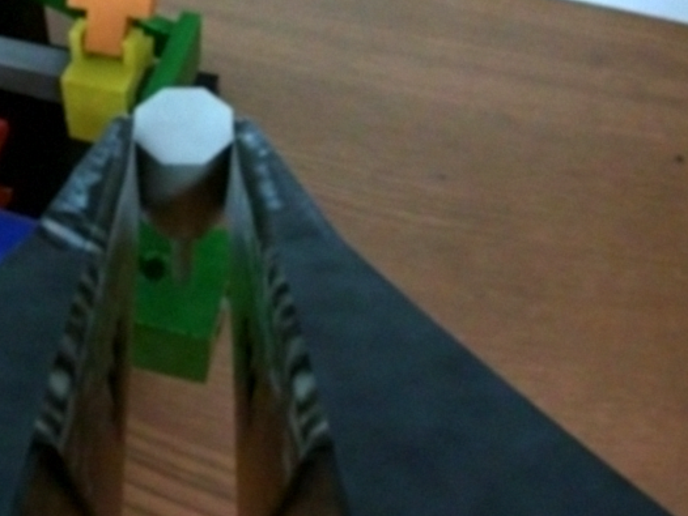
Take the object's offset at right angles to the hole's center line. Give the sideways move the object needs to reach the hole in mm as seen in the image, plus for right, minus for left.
-6 mm
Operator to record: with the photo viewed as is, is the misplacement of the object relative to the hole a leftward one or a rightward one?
Rightward
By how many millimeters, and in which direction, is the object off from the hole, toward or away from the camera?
6 mm toward the camera
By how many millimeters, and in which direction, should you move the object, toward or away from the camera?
6 mm away from the camera
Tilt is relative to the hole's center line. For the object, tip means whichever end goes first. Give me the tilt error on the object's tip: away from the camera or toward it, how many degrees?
Away from the camera, 5°
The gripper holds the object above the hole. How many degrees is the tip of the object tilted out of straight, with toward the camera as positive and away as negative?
-5°
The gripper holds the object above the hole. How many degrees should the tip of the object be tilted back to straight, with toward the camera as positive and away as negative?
+5°
